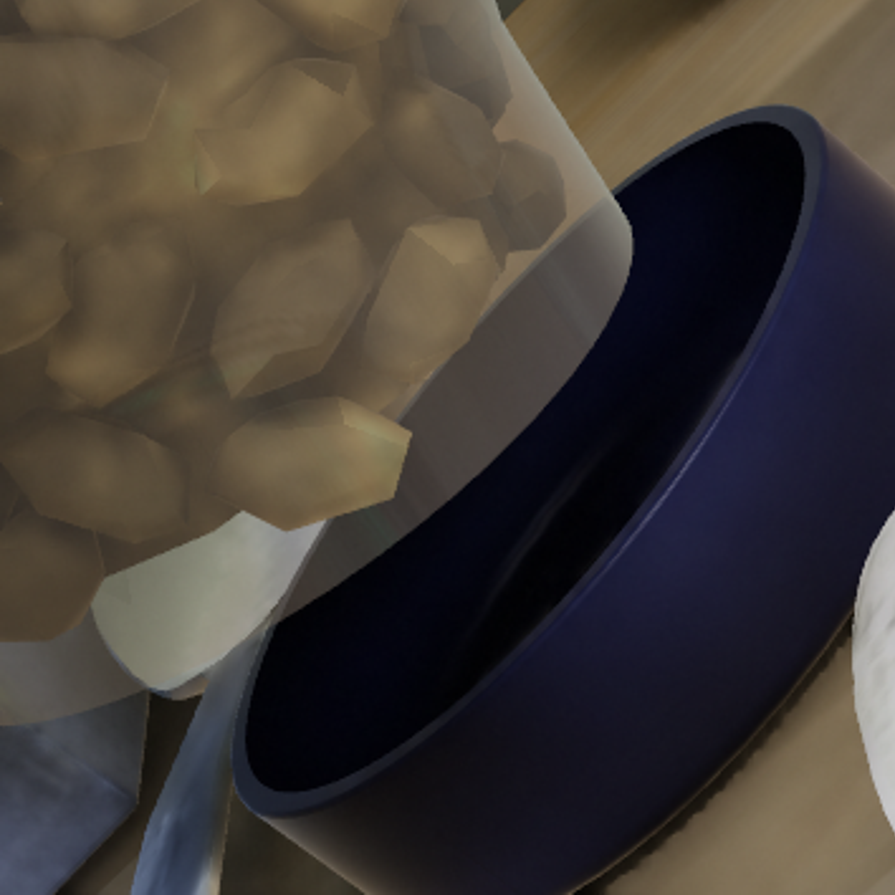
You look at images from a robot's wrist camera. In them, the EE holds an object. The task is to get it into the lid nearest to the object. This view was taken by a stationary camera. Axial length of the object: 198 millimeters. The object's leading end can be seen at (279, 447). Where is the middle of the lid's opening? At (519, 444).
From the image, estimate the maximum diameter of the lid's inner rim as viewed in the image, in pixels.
844
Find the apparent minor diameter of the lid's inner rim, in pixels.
241
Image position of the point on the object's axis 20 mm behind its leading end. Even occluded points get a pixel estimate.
(122, 232)
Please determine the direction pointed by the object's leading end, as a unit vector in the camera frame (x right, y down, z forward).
[0.49, 0.78, 0.38]
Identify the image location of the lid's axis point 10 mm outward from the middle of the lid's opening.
(417, 364)
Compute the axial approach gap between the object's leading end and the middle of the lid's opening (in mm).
13.7
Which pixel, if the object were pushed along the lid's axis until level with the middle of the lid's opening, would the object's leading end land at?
(421, 556)
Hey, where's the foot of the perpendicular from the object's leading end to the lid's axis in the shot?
(379, 333)
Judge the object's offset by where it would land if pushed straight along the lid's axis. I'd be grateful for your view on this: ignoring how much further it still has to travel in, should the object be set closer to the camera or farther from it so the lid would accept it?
closer
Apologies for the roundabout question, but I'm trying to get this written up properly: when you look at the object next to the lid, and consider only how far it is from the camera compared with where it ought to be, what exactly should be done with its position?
Move it closer to the camera
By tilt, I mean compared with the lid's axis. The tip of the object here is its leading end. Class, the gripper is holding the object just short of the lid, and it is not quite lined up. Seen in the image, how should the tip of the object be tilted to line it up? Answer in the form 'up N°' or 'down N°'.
up 15°
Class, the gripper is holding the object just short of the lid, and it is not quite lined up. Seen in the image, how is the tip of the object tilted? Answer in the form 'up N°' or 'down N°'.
down 15°
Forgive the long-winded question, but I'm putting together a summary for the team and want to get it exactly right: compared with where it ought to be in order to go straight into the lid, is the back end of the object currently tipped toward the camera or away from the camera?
Toward
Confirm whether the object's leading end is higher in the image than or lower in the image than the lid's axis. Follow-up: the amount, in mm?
11.0 mm lower
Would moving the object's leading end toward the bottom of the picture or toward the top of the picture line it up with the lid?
up
